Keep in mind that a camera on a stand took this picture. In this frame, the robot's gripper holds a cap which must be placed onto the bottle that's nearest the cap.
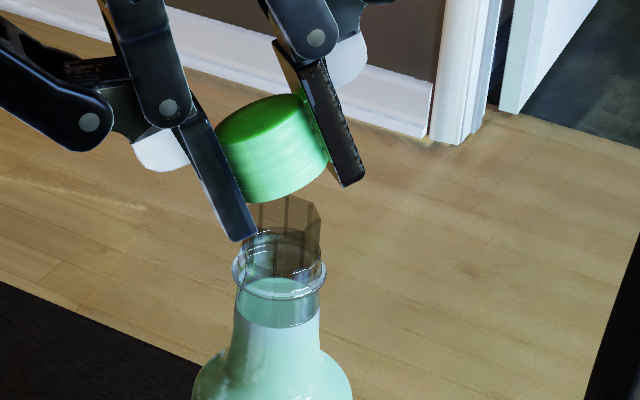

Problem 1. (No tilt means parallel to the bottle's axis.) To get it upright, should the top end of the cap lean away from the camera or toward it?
toward
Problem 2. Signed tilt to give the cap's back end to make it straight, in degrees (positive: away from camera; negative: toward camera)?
-8°
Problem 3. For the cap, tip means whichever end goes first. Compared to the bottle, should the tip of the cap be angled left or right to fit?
Left.
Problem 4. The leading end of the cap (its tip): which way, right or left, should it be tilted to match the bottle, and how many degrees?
Left, 26°
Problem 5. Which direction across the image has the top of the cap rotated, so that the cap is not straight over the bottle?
Left
